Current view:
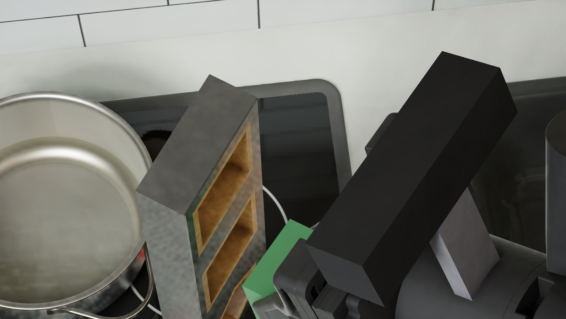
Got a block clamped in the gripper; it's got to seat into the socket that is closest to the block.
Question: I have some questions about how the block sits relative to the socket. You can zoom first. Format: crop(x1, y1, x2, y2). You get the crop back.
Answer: crop(150, 99, 370, 319)
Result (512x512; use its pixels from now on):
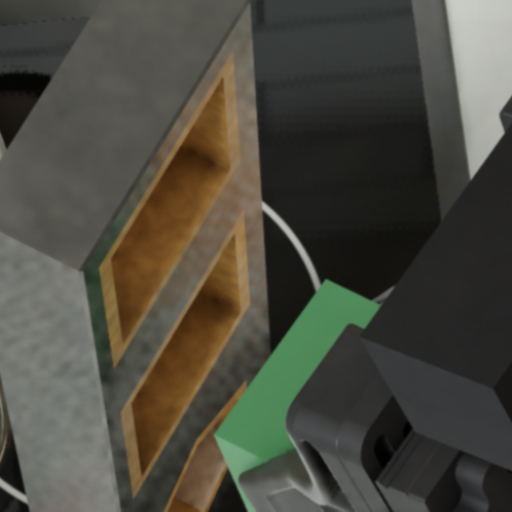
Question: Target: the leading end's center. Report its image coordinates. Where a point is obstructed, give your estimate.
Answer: (290, 405)
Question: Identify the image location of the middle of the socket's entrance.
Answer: (187, 356)
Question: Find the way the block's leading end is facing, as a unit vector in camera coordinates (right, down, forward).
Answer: [-0.81, -0.37, 0.45]
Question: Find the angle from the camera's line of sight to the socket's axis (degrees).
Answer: 77.4
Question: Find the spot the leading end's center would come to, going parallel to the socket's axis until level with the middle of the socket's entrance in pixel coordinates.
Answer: (185, 352)
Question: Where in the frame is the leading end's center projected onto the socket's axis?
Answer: (292, 409)
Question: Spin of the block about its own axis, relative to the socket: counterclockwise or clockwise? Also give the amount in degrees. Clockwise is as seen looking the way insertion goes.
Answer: 1.9° clockwise
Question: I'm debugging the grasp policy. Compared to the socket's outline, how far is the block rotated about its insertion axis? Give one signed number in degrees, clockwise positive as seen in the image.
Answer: 1.9°
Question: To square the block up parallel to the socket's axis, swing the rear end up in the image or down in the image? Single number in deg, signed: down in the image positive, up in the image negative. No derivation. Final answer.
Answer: 0.4
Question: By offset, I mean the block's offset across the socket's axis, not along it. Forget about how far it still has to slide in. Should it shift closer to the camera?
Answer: No
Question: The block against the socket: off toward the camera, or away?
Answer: toward the camera
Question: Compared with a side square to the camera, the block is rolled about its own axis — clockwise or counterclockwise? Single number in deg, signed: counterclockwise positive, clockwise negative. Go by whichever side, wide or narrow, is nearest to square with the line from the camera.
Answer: -20.7
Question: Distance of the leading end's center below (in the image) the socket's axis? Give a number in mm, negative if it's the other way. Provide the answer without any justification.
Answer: -0.5
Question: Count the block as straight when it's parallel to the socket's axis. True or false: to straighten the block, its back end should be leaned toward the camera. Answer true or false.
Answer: false
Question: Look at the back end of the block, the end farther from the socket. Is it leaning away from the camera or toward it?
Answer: Toward it
